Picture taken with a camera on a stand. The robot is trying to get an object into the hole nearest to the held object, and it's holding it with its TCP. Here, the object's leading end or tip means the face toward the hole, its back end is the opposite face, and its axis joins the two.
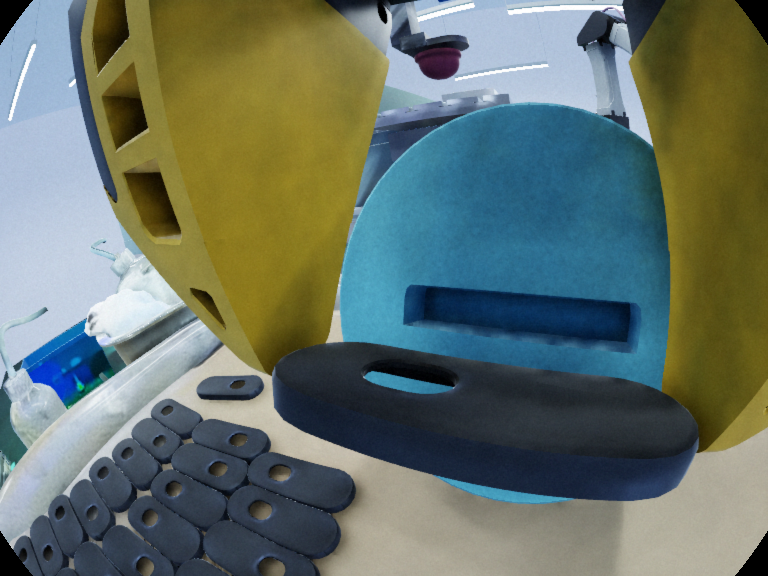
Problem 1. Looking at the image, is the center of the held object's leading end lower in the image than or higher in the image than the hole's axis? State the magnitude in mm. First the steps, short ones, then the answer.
Leading end at (491,374), hole at (516,316)
Gap along the axis ≈ 27.6 mm
Pushed straight in, it lands at (520,337)
Its miss has a component of 19.9 px toward the bottom of the picture
Scale that way ≈ 4.58 px/mm
Offset = 19.9 / 4.58 = 4.3 mm
Final answer: Lower, 4.3 mm
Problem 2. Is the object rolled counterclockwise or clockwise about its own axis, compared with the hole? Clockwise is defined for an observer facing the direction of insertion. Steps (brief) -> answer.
Across its leading end, its midline runs from (357,350) to (631,390)
Matched to the hole, that would run from (357,354) to (632,386)
So it's rolled about 2° clockwise
Final answer: Clockwise
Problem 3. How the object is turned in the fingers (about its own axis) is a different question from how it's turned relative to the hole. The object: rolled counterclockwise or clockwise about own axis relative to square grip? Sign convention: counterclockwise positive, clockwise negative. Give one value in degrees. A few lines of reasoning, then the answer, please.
Across its leading end, its midline runs from (357,350) to (631,390)
Square in the fingers, that would run from (357,347) to (630,393)
So it's rolled about 1° counterclockwise
Final answer: 1
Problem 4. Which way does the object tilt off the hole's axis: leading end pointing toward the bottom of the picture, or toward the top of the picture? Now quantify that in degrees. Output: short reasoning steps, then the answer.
Leading end at (491,374)
10 mm back along its center line: (480,406)
If it were straight, that would be at (468,401)
The difference has a component of 3.8 px toward the bottom of the picture
At about 8.47 px/mm, that's 3.8 / 8.47 = 0.4 mm
Its back end leans asin(0.4 / 10) = 2° that way, so its leading end points toward the top of the picture
Final answer: Up, 2°
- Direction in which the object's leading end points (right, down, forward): [0.42, -0.09, 0.90]
